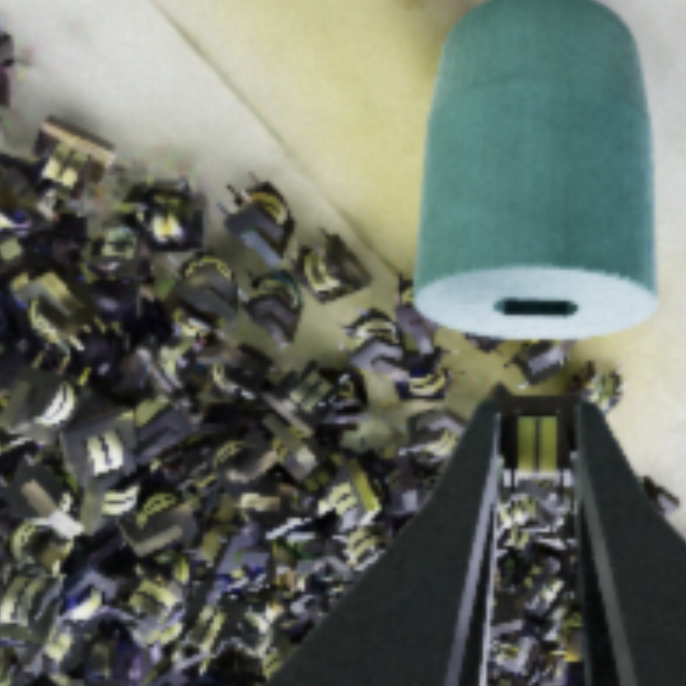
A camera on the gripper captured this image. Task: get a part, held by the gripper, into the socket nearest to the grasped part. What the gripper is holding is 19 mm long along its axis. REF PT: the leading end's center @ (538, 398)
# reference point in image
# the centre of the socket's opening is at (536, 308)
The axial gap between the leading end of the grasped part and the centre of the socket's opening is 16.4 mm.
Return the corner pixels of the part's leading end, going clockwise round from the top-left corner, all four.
(495, 394), (580, 395), (579, 402), (496, 401)

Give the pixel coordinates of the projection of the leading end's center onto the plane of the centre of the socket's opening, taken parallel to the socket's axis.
(539, 311)

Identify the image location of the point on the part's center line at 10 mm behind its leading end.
(537, 453)

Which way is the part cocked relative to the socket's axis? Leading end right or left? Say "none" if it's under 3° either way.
none

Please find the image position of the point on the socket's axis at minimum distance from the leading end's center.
(533, 396)

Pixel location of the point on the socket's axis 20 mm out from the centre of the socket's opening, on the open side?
(533, 416)

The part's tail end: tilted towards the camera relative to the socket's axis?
yes

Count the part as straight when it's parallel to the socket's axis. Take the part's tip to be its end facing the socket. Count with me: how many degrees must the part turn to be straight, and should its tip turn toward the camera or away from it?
8 degrees, toward the camera.

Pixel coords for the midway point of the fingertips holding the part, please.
(537, 423)
